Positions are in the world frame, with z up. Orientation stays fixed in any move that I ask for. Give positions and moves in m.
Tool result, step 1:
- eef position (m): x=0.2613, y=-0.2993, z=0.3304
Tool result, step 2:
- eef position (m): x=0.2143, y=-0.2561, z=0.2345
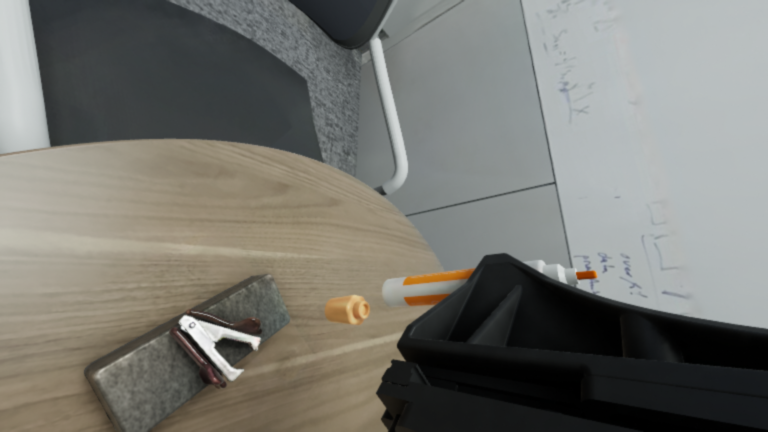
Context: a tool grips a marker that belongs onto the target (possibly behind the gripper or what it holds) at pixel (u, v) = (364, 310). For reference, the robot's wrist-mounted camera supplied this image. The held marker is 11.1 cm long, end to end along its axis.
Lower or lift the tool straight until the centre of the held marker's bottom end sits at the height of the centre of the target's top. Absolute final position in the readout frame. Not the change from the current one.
x=0.2143, y=-0.2561, z=0.2227
